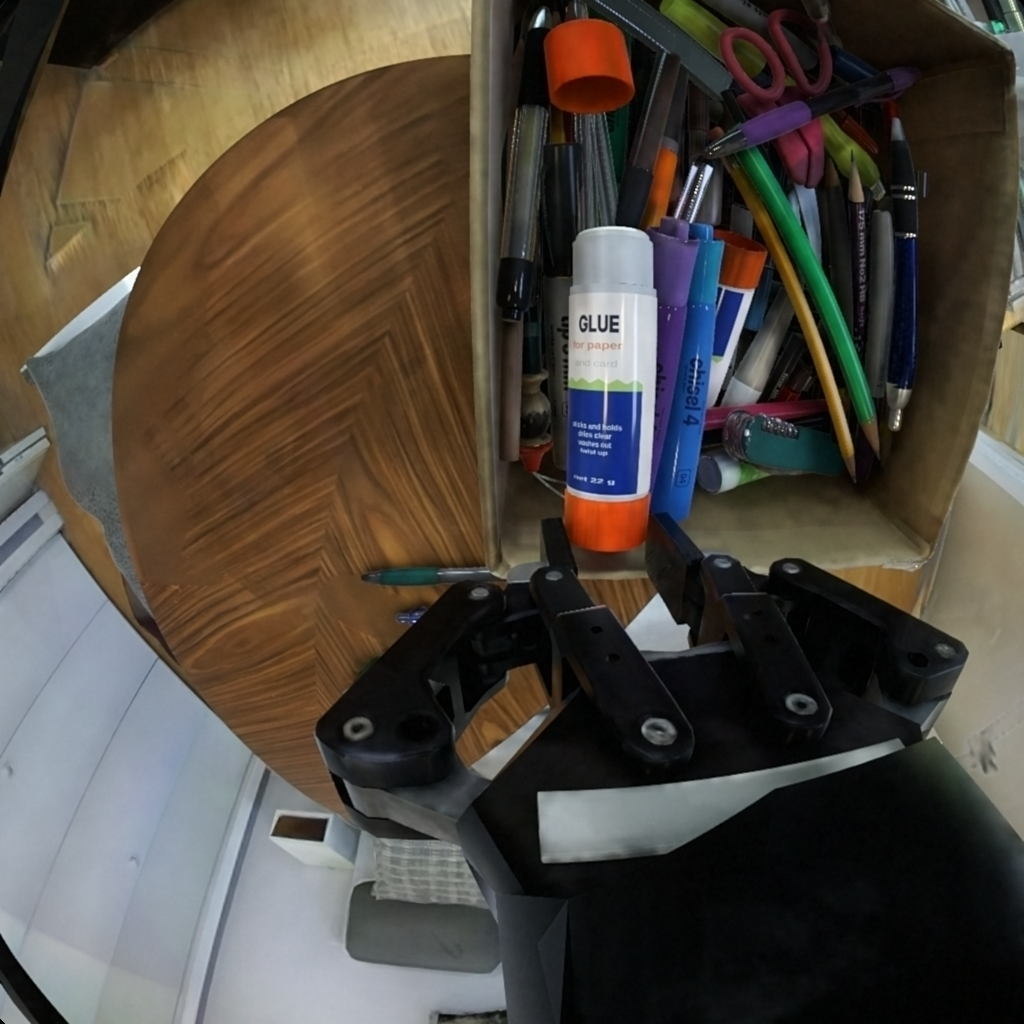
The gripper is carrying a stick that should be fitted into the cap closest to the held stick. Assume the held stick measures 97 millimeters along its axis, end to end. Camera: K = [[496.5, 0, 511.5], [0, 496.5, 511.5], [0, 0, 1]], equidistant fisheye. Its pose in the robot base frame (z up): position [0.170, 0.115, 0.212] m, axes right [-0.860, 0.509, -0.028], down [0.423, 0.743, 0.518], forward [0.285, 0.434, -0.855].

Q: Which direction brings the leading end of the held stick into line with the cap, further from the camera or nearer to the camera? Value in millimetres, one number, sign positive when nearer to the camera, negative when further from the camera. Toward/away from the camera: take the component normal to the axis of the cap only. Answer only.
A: 0

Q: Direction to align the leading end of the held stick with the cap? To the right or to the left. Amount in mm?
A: 0 mm

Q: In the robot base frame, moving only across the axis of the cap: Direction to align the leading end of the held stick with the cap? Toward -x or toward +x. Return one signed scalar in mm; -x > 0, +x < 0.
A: 0

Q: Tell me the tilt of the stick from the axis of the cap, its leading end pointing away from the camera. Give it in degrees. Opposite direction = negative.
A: -1

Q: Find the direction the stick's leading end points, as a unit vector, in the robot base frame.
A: [-0.47, -0.84, -0.26]

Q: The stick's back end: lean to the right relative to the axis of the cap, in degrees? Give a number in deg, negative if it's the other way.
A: -4

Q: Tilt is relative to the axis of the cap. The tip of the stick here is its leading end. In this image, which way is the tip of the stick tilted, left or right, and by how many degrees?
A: Right, 4 degrees

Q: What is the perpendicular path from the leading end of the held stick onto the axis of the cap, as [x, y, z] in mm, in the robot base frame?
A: [0.1, 0.0, -0.2]
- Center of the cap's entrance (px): x=592, y=95
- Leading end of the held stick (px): x=612, y=235
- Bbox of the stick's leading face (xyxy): [575, 225, 649, 243]
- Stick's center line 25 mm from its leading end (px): x=614, y=313
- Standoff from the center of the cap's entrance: 52 mm
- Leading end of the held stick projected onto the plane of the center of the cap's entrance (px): x=592, y=95
